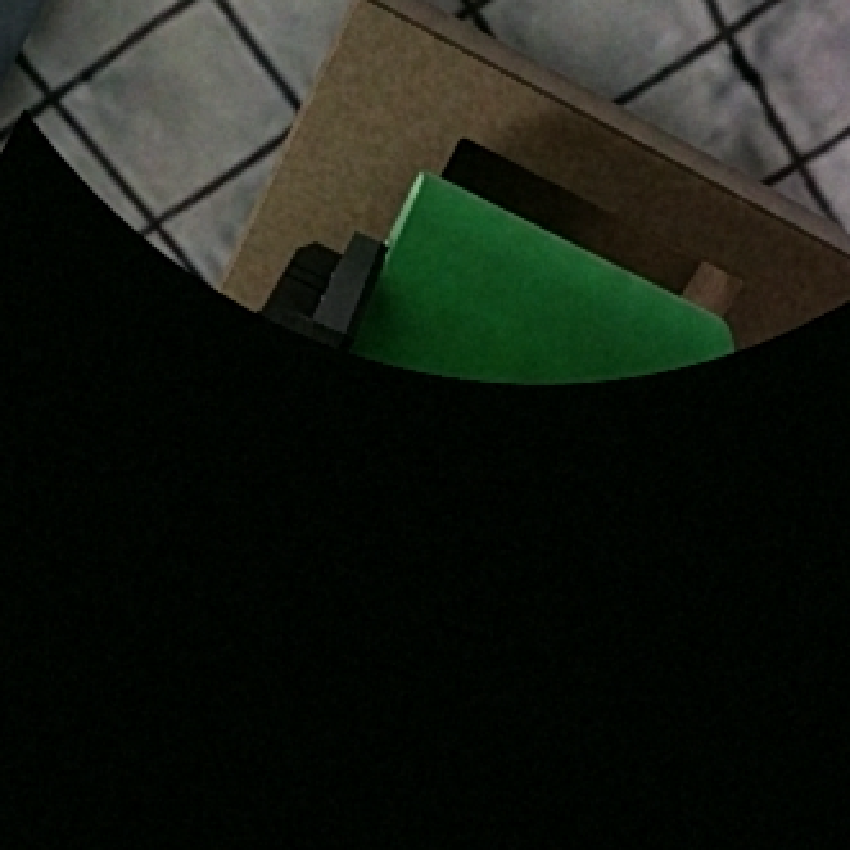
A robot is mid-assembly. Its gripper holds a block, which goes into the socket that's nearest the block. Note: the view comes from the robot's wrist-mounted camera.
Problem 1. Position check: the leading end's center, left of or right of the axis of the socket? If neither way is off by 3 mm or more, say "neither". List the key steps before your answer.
Leading end at (492, 377), socket at (529, 344)
Gap along the axis ≈ 12.8 mm
Pushed straight in, it lands at (492, 350)
Its miss has a component of 37.3 px left
Scale that way ≈ 4.68 px/mm
Offset = 37.3 / 4.68 = 8.0 mm
Answer: Left
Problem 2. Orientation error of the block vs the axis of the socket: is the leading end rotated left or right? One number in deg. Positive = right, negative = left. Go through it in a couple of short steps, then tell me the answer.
Leading end at (492, 377)
10 mm back along its center line: (498, 389)
If it were straight, that would be at (493, 400)
The difference has a component of 5.4 px right
At about 5.21 px/mm, that's 5.4 / 5.21 = 1.0 mm
Its back end leans asin(1.0 / 10) = 6° that way, so its leading end points left
Answer: -6
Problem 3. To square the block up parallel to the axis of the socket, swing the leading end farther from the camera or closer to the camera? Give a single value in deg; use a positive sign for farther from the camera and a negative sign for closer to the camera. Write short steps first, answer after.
Leading end at (492, 377)
10 mm back along its center line: (498, 389)
If it were straight, that would be at (493, 400)
The difference has a component of 9.8 px closer to the camera
At about 4.69 px/mm, that's 9.8 / 4.69 = 2.1 mm
Its back end leans asin(2.1 / 10) = 12° that way, so its leading end points farther from the camera
Answer: -12
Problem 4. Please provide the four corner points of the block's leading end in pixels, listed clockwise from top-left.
(421, 168), (696, 305), (559, 572), (282, 451)
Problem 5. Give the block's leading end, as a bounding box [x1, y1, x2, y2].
[282, 168, 696, 572]
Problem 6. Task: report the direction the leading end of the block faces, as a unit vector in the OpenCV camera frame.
[-0.12, -0.11, 0.99]
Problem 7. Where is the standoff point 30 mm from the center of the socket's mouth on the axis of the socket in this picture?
(536, 410)
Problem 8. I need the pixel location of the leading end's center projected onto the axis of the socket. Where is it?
(531, 370)
